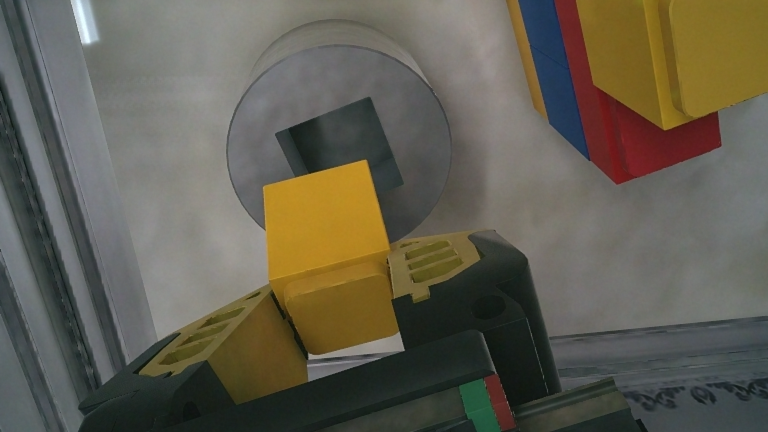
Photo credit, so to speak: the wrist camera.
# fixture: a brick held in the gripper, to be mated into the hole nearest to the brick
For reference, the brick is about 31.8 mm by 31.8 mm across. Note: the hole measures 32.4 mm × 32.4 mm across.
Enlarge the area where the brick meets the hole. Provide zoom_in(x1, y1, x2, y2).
zoom_in(130, 10, 480, 360)
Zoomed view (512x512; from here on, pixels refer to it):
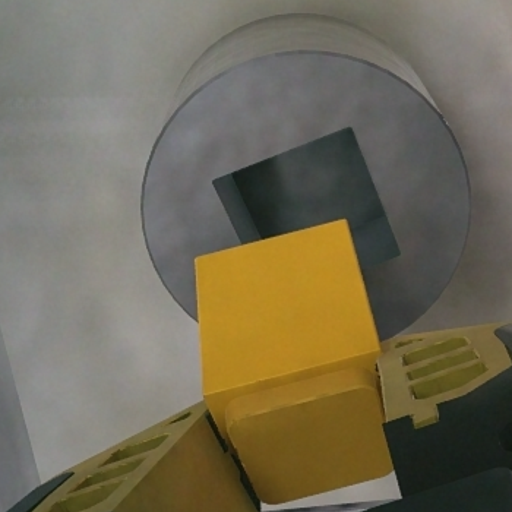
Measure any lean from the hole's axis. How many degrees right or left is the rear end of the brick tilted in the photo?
5° right.
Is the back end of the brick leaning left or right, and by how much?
Right, 5°
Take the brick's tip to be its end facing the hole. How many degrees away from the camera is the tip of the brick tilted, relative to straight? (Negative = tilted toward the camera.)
-15°
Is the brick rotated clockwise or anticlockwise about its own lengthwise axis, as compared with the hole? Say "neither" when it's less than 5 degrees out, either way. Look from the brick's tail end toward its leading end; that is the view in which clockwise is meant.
Clockwise
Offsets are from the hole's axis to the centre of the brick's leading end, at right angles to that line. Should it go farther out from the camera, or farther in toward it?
Farther in toward the camera, 11.8 mm.
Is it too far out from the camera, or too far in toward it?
Too far out from the camera, 11.8 mm.
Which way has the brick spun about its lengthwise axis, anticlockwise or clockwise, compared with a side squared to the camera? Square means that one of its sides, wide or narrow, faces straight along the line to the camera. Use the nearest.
Anticlockwise
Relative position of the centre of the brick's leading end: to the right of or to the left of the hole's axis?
Left
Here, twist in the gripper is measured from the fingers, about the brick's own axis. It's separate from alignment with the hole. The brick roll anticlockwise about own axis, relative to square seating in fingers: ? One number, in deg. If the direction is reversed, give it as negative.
-7
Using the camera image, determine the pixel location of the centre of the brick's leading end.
(289, 293)
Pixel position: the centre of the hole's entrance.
(309, 218)
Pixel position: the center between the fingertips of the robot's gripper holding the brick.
(311, 391)
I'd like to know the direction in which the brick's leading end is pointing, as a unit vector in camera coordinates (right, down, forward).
[-0.18, -0.66, 0.73]
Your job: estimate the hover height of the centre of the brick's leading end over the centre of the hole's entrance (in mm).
13.1
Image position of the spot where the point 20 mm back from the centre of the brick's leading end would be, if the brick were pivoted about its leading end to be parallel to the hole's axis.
(290, 338)
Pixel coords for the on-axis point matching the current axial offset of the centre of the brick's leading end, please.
(311, 241)
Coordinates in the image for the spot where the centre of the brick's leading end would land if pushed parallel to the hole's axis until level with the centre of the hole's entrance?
(288, 268)
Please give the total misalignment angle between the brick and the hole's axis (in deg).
16
